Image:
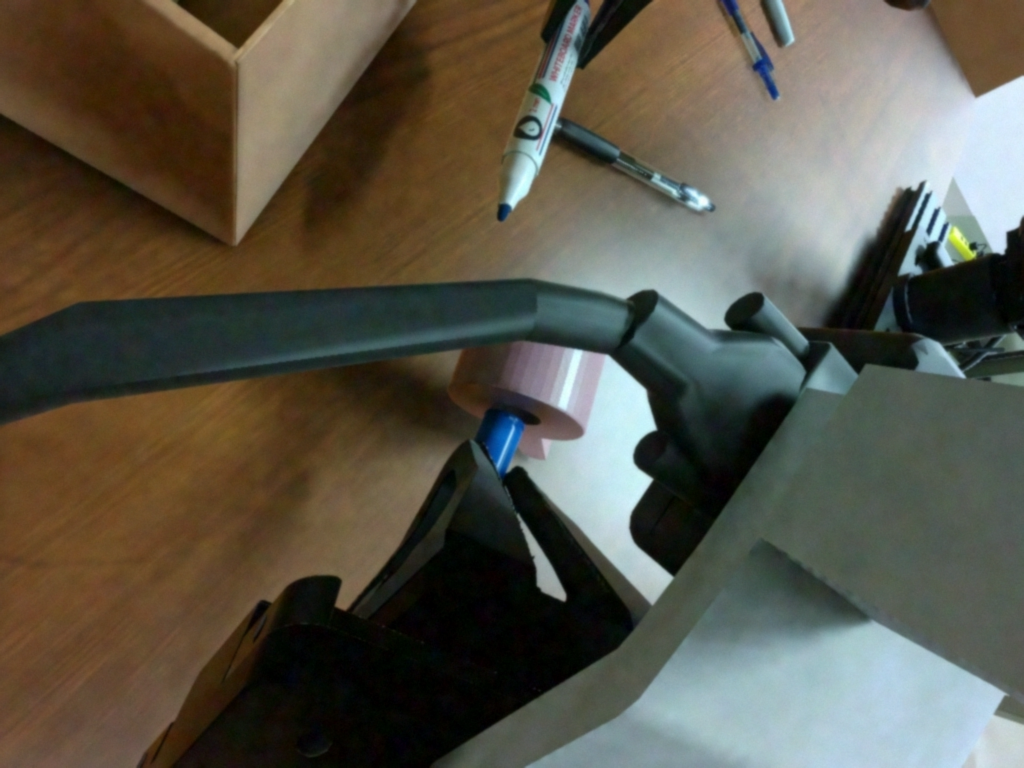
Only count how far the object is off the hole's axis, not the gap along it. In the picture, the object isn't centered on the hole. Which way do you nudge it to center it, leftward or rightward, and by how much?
Rightward, 2.8 mm
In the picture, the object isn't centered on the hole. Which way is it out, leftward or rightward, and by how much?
Leftward, 2.8 mm
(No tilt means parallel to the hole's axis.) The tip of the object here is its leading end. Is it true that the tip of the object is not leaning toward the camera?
Yes
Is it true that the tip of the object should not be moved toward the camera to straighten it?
No
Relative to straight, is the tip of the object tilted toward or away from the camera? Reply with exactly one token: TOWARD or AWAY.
AWAY
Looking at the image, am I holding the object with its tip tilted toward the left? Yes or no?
No
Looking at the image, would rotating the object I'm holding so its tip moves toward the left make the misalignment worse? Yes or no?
No
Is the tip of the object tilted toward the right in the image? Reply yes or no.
yes
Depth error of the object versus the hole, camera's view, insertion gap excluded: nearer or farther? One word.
nearer
